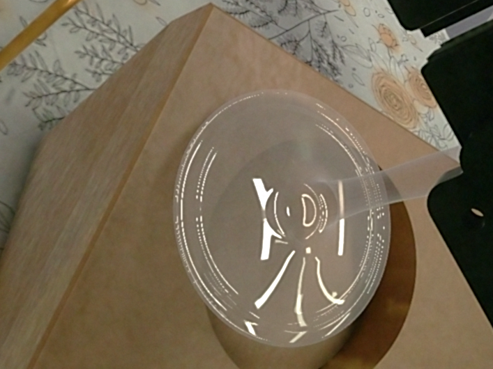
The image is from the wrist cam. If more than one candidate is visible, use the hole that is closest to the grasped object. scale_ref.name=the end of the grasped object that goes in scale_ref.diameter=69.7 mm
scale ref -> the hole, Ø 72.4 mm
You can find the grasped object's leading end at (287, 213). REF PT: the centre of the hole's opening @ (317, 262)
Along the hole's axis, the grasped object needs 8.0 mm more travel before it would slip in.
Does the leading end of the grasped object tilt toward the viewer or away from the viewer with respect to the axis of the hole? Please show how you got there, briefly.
If it were straight, the grasped object would be seen about 30° from end-on
It's seen about 34° from end-on
Its tail end leans 34 - 30 = 4° away from the viewer, so its leading end points toward the viewer
Answer: Toward
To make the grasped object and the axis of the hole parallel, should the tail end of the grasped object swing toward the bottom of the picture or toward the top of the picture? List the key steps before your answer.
Leading end at (287, 213)
50 mm back along its center line: (403, 182)
If it were straight, that would be at (395, 209)
The difference has a component of 28.0 px toward the top of the picture
At about 4.36 px/mm, that's 28.0 / 4.36 = 6.4 mm
Its tail end leans asin(6.4 / 50) = 7° that way, so its leading end points toward the bottom of the picture
Answer: Down
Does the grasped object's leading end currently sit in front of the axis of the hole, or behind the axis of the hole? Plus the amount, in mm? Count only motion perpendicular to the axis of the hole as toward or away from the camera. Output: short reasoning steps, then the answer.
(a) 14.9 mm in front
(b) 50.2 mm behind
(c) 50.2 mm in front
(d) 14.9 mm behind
Leading end at (287, 213), hole at (317, 262)
Gap along the axis ≈ 8.0 mm
Pushed straight in, it lands at (273, 213)
Its miss has a component of 45.0 px toward the viewer
Scale that way ≈ 3.03 px/mm
Offset = 45.0 / 3.03 = 14.9 mm
Answer: a
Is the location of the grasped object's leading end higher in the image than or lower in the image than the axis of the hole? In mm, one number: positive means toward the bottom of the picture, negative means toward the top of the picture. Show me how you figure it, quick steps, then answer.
Leading end at (287, 213), hole at (317, 262)
Gap along the axis ≈ 8.0 mm
Pushed straight in, it lands at (273, 213)
Its miss has a component of 48.6 px toward the top of the picture
Scale that way ≈ 3.59 px/mm
Offset = 48.6 / 3.59 = 13.5 mm
Answer: -13.5
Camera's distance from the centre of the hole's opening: 26.8 cm
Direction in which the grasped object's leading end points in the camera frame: [-0.60, 0.29, 0.74]
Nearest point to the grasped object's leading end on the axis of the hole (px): (332, 263)
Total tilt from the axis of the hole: 8°
